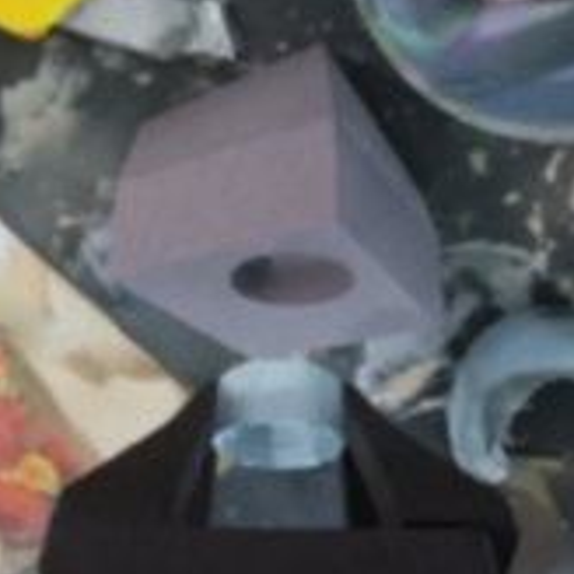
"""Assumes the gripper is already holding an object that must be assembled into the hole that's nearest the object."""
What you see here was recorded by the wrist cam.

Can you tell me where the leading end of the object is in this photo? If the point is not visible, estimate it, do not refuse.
x=279, y=385
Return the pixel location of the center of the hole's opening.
x=292, y=281
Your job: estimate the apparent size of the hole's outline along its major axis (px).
126 px
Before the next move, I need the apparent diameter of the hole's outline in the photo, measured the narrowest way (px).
53 px
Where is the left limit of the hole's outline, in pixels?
x=229, y=280
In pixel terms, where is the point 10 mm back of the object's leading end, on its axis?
x=279, y=422
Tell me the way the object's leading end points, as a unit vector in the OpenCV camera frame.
[-0.01, -0.83, 0.56]
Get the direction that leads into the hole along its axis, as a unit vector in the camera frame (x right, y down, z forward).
[0.00, -0.90, 0.43]
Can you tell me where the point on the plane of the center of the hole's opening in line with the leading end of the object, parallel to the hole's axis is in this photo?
x=281, y=272
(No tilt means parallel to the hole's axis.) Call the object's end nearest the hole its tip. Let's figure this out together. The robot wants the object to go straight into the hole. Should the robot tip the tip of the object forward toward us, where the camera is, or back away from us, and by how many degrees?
Forward toward us, 9 degrees.
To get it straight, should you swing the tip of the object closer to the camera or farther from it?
closer
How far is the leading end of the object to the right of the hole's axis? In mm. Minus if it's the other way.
-2.9
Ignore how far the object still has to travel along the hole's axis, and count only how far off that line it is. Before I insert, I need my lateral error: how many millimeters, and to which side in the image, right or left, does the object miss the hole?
2.9 mm, left
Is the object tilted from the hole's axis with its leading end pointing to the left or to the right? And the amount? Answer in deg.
0°
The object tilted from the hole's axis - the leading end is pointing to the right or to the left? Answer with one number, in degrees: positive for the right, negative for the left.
0
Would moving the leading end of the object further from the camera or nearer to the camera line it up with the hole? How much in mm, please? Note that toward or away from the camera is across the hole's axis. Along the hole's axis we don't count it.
Can't tell exactly from this view: somewhere between 4.0 mm further and 14.0 mm further. I'd look again from closer, or from another side.
